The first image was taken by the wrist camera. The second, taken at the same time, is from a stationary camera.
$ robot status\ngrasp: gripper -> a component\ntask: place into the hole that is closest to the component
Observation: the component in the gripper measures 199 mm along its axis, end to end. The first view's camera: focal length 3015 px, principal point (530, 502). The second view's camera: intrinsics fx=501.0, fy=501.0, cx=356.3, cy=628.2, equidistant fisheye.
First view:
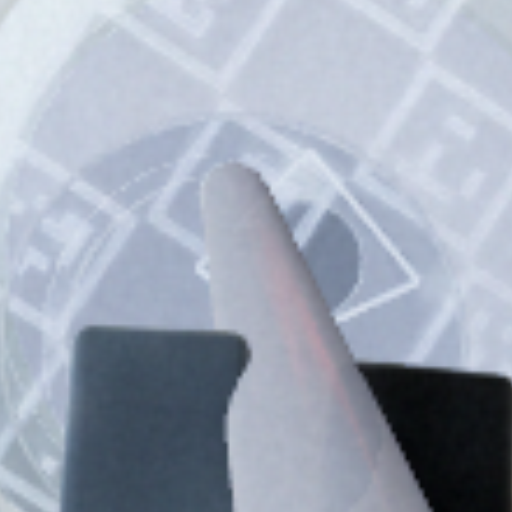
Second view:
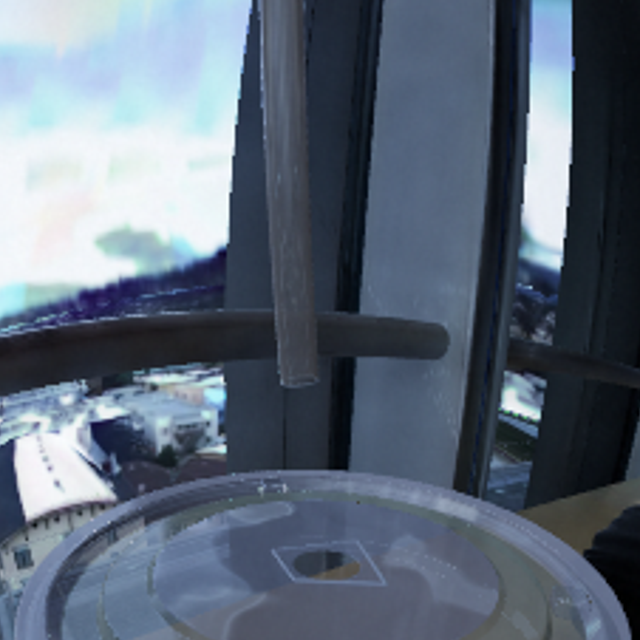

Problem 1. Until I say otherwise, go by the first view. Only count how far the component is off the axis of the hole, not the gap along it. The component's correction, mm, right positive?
8.4 mm
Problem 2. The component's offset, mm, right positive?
-8.4 mm
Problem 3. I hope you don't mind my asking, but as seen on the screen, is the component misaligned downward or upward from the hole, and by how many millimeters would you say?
Upward, 1.9 mm
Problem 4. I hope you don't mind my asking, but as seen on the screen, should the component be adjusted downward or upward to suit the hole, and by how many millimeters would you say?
Downward, 1.9 mm
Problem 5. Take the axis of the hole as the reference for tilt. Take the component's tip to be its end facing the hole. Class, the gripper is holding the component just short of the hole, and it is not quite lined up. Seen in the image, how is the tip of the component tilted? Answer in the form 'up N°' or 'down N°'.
up 10°
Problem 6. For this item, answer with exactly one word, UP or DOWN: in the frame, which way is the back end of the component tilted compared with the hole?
DOWN
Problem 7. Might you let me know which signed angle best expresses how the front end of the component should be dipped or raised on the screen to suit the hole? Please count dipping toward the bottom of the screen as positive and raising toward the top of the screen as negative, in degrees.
+10°
